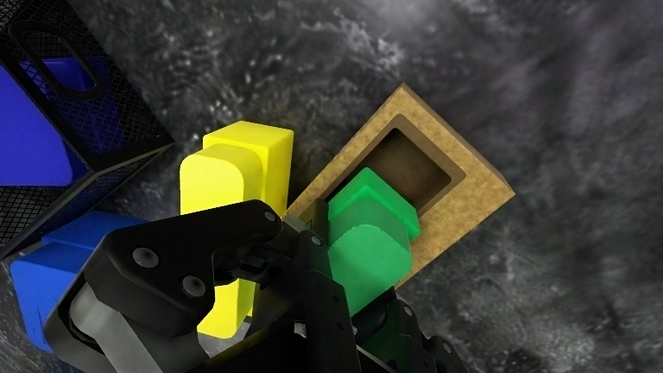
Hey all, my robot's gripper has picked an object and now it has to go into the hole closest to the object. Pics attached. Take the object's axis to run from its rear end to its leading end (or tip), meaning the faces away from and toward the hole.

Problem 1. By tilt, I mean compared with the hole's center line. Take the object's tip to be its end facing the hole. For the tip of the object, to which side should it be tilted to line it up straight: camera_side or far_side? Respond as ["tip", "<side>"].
["tip", "far_side"]

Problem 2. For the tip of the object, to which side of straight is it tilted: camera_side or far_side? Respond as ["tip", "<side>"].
["tip", "camera_side"]

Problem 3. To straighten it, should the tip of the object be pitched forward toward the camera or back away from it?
The tip should be pitched back away from the camera.

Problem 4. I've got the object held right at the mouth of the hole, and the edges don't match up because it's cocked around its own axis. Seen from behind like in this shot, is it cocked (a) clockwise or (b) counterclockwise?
a

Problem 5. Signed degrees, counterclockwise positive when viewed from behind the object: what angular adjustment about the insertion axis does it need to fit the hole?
+2

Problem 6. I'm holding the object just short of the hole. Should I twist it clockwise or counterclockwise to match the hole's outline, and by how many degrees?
Counterclockwise, 2 degrees.

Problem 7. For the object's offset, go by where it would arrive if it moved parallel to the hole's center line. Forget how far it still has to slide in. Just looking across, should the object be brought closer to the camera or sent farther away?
closer

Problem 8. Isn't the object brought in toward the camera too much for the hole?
No

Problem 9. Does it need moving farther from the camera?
No.

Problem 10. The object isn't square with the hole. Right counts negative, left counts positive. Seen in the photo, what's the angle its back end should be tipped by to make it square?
8°

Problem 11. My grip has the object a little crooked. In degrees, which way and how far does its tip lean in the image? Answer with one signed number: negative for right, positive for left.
8°

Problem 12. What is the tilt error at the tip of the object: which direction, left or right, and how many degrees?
Left, 8°

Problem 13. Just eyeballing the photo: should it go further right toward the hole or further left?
It should go further right.

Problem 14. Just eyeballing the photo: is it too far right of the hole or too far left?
It's too far left.

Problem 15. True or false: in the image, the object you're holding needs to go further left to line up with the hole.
False
